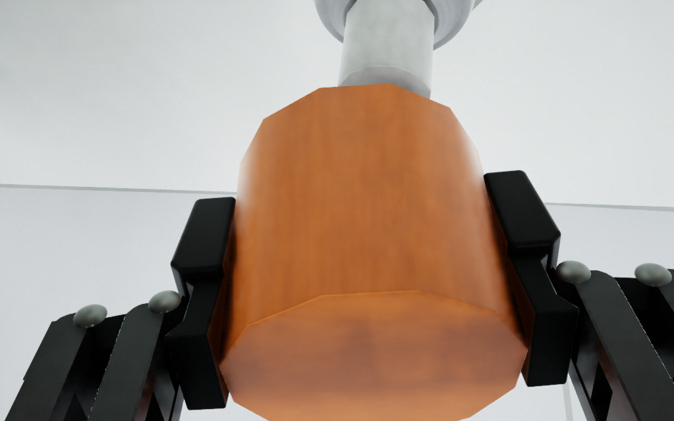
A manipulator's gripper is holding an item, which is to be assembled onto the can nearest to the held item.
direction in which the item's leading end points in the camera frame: [-0.03, -0.75, 0.67]
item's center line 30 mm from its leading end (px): (368, 317)
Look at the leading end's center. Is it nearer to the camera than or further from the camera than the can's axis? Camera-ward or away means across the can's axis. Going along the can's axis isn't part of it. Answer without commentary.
further
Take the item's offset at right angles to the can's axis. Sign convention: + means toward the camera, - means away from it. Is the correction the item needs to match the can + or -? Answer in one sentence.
The correction is +.
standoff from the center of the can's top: 18.1 mm
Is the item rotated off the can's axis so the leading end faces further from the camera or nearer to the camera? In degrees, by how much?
further, 14°
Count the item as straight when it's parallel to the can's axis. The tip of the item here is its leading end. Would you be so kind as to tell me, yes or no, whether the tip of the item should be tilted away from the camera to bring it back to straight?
No
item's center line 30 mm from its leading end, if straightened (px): (342, 336)
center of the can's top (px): (383, 97)
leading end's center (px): (359, 177)
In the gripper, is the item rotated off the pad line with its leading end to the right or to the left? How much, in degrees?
0°
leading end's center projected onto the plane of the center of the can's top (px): (367, 98)
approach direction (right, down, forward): [0.10, -0.88, 0.46]
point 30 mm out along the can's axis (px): (371, 235)
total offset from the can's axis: 3.4 mm
